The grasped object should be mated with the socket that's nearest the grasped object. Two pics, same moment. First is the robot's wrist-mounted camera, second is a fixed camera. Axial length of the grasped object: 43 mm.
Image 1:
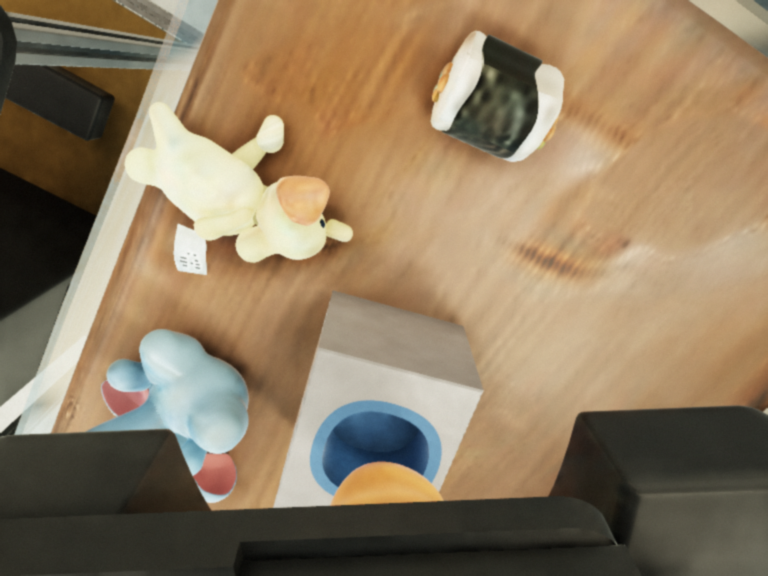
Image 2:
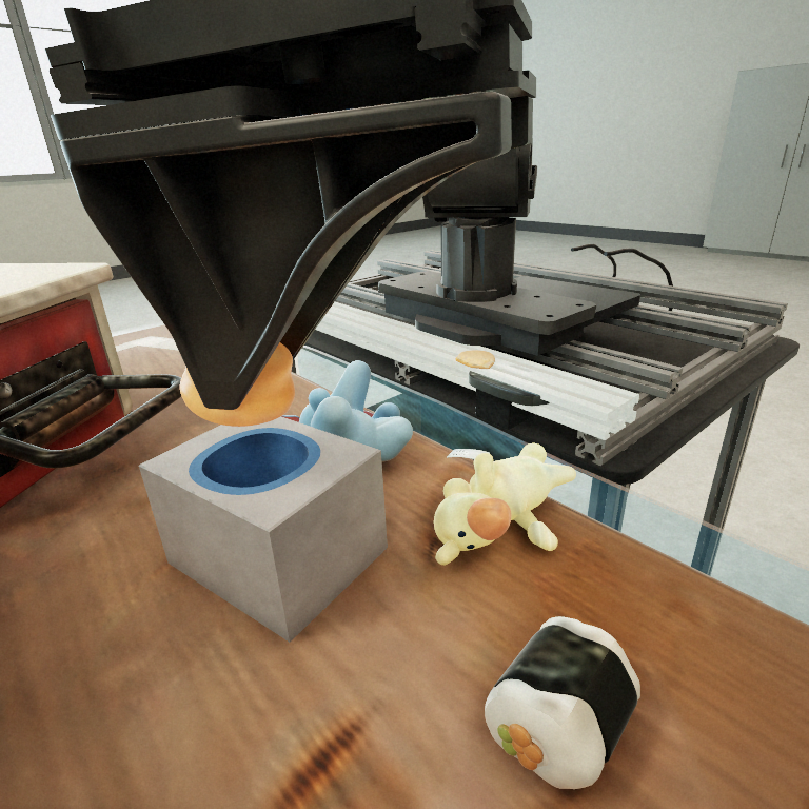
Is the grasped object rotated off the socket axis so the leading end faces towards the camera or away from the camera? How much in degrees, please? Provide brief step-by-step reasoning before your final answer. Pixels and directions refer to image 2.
If it were straight, the grasped object would be seen about 67° from end-on
It's seen about 59° from end-on
Its tail end leans 67 - 59 = 8° towards the camera, so its leading end points away from the camera
=> 8° away

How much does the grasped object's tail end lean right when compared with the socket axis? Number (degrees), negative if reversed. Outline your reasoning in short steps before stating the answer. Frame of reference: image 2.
Leading end at (239, 399)
10 mm back along its center line: (240, 375)
If it were straight, that would be at (234, 374)
The difference has a component of 5.3 px right
At about 2.94 px/mm, that's 5.3 / 2.94 = 1.8 mm
Its tail end leans asin(1.8 / 10) = 10° that way, so its leading end points left
=> 10

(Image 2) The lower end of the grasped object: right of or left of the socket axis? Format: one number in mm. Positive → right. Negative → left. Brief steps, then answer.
Leading end at (239, 399), socket at (256, 457)
Gap along the axis ≈ 27.0 mm
Pushed straight in, it lands at (251, 463)
Its miss has a component of 5.7 px left
Scale that way ≈ 2.68 px/mm
Offset = 5.7 / 2.68 = 2.1 mm
=> -2.1

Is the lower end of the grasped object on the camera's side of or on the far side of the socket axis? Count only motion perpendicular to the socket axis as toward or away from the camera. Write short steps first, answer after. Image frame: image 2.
Image 2: leading end at (239, 399), socket at (256, 457)
Image 1: leading end at (385, 514), socket at (375, 457)
Let g be the gap along the axis, d the offset away from image 2's camera, and s the offset to the right in image 2
s ≈ -2.1 mm
In image 2 it looks 21.9 mm out along the axis: 0.87 g + 0.49 d = 21.9
In image 1 it looks 3.8 mm across the axis (right is positive): -0.77 d - 0.64 s = 3.8
Solving: g = 27.0 mm, d = -3.2 mm
=> Camera's side
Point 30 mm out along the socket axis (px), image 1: (373, 523)
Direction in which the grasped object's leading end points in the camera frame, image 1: [0.00, -0.16, 0.99]
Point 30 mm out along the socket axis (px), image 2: (243, 388)
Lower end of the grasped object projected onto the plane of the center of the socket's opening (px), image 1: (385, 456)
